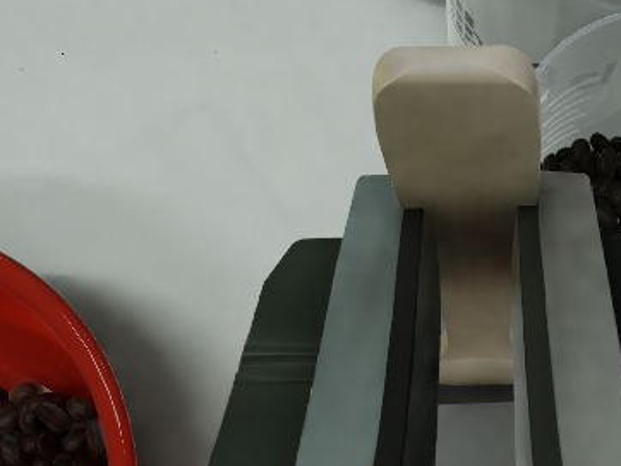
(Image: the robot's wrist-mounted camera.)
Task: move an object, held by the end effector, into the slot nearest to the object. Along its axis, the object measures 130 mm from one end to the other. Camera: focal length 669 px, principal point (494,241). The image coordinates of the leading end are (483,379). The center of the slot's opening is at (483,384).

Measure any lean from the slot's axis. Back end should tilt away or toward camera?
away
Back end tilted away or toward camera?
toward
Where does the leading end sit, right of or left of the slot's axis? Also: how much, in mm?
right, 0.3 mm
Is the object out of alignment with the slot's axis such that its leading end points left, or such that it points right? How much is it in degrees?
left, 2 degrees
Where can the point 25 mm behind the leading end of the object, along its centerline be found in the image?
(481,362)
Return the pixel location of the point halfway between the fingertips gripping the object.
(472,248)
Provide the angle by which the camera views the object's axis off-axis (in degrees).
8 degrees
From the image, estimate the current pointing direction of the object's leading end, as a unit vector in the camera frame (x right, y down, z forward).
[0.00, 0.34, 0.94]
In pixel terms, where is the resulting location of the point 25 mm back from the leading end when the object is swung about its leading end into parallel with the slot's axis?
(469,333)
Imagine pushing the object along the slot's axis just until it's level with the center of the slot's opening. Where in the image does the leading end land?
(484,384)
